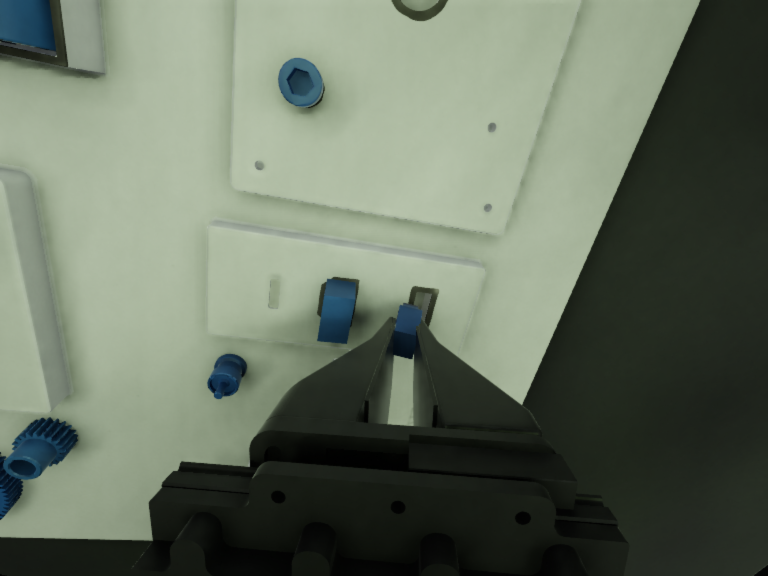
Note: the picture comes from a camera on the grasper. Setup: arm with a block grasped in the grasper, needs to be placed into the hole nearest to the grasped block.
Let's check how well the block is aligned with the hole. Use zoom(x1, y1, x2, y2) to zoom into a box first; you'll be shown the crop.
zoom(330, 260, 470, 400)
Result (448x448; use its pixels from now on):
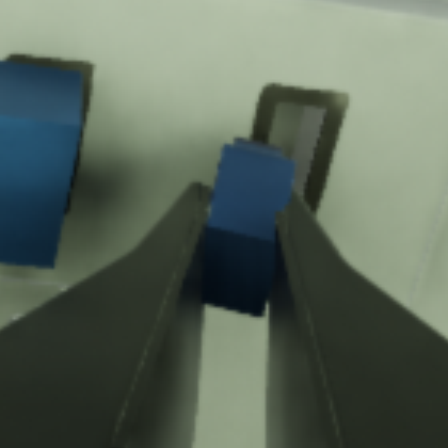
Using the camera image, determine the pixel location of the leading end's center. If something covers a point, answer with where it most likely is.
(243, 204)
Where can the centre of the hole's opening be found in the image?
(287, 165)
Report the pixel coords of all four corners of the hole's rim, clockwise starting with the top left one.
(277, 100), (329, 108), (296, 227), (246, 221)
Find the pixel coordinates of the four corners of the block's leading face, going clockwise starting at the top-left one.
(235, 136), (282, 147), (251, 270), (205, 259)
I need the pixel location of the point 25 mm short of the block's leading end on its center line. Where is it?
(236, 270)
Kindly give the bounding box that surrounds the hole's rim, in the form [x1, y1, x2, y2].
[246, 100, 329, 227]
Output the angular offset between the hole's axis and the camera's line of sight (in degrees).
31°
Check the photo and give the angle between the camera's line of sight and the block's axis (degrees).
18°
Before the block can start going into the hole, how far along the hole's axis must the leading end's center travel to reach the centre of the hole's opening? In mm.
5.3 mm
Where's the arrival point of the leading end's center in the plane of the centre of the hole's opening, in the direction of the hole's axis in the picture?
(238, 185)
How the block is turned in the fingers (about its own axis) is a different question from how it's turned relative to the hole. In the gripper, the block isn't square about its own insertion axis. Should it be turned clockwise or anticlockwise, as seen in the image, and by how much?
anticlockwise, 10°
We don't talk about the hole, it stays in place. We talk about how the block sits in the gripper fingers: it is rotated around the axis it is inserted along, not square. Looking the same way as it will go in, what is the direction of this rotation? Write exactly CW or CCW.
CW
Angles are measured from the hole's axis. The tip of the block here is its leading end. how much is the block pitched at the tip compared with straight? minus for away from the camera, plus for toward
-15°
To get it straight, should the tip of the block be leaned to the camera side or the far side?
Lean it 15° to the camera side.
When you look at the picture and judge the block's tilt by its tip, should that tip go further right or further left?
The tip should go further left.
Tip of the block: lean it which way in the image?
Left
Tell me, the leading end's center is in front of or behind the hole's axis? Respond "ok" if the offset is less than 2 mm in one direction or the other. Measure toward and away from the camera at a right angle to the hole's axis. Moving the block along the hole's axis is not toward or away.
ok
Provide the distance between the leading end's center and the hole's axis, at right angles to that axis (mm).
7.5 mm
